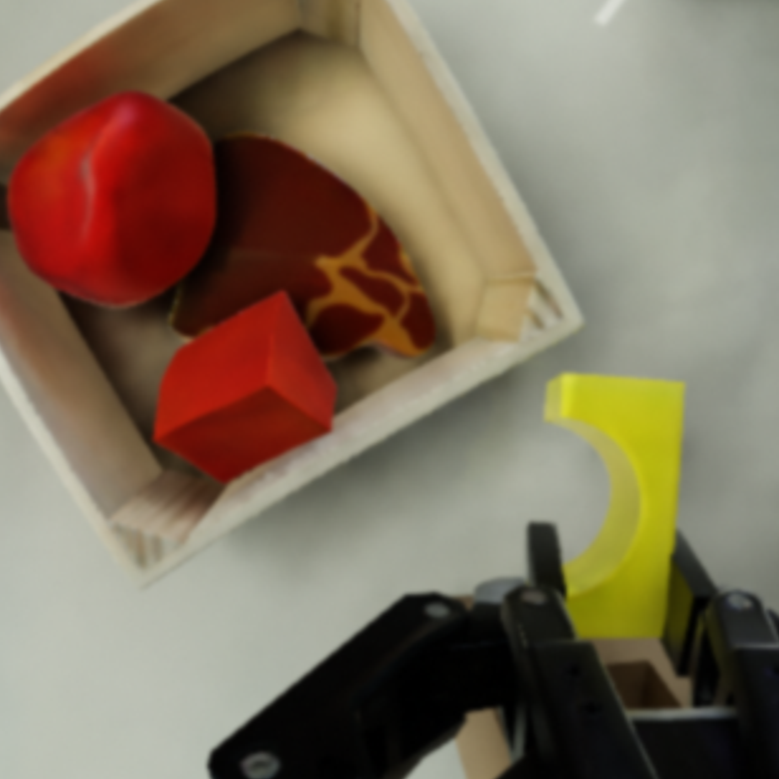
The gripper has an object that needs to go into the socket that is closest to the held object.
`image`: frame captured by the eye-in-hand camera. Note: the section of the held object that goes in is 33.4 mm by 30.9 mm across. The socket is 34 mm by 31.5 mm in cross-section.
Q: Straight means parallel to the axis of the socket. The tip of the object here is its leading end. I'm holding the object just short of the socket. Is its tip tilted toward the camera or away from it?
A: Toward the camera.
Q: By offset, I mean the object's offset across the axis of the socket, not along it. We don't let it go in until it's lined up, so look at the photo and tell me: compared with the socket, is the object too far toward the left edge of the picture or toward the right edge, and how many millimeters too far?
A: Toward the left edge, 8.3 mm
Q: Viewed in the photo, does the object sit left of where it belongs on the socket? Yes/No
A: Yes
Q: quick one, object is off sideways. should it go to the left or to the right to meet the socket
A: to the right
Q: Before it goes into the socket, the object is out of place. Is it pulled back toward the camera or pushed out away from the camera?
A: Pulled back
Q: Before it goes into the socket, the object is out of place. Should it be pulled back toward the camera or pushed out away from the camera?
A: Pushed out
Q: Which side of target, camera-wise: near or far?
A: Near.
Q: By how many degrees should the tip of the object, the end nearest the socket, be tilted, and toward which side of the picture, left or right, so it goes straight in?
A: 2° to the left
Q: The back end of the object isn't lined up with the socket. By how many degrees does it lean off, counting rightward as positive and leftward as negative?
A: -2°
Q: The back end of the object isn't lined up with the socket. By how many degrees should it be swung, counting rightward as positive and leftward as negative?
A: +2°
